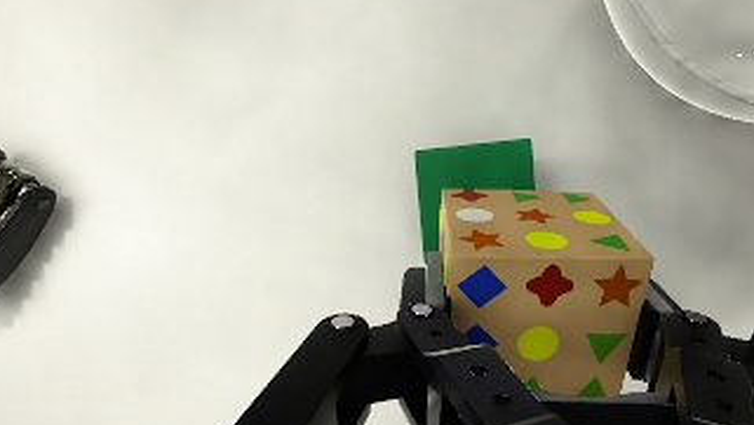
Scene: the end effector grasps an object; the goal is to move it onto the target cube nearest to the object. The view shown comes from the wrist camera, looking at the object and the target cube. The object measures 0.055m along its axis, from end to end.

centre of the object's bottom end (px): (510, 256)
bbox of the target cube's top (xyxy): [413, 136, 541, 266]
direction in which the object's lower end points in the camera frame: [-0.02, -0.46, 0.89]
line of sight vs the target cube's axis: 4°
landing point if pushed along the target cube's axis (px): (509, 254)
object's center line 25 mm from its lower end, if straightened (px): (512, 261)

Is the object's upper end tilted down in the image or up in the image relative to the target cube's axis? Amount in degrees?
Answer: 23° down

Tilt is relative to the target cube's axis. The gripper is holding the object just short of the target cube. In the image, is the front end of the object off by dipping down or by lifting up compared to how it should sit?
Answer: up

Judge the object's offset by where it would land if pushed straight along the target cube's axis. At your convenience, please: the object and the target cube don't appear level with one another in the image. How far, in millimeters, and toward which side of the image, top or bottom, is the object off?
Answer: Toward the bottom, 21.2 mm

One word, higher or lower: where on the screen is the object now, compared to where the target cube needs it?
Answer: lower

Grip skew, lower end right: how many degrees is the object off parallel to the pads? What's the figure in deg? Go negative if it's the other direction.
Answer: 0

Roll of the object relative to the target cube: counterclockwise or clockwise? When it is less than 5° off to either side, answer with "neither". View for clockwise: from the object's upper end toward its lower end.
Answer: clockwise

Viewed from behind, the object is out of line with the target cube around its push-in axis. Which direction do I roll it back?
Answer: Counterclockwise

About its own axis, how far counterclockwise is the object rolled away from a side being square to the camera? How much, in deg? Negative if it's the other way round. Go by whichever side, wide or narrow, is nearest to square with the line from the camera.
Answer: -23
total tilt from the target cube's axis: 24°
